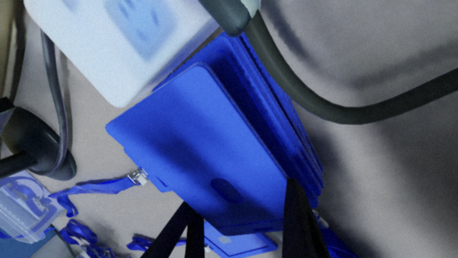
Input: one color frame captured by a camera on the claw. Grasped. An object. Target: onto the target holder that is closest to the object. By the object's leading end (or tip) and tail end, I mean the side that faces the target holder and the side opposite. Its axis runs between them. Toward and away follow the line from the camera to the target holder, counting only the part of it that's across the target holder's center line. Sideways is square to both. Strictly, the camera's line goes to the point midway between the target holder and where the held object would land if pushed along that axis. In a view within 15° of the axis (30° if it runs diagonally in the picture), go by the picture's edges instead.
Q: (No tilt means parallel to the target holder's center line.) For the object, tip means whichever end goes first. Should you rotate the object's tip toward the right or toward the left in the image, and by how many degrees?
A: Toward the right, 11.0°
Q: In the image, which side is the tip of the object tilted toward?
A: Left
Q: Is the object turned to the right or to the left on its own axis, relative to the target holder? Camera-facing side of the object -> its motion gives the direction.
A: Right
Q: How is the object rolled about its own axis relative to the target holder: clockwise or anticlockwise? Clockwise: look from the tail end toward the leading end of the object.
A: Clockwise
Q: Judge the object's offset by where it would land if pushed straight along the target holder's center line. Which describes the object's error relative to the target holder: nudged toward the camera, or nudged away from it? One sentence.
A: It's nudged toward the camera.
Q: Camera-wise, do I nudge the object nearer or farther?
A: farther
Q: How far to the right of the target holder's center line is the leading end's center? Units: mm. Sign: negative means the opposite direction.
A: 0.8
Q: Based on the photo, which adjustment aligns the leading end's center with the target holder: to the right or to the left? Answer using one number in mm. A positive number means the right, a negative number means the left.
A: -0.8
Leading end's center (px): (218, 174)
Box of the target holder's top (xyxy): [145, 46, 321, 214]
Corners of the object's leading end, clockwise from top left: (106, 123), (204, 56), (320, 220), (225, 231)
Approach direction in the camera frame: [0.40, -0.54, 0.74]
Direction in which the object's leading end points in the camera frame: [0.22, -0.61, 0.76]
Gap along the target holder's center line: 21.4 mm
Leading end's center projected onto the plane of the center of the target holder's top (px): (233, 150)
